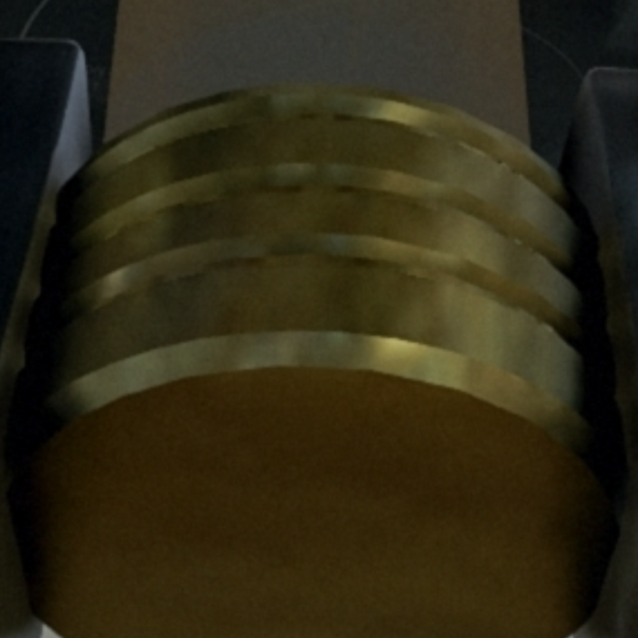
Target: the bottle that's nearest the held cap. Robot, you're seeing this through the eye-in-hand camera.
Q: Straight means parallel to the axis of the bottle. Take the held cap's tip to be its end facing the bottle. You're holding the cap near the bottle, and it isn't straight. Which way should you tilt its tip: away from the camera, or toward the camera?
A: toward

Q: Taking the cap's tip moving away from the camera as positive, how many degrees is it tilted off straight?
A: 12.7°

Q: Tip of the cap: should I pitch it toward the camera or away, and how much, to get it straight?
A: Toward, 12.7°
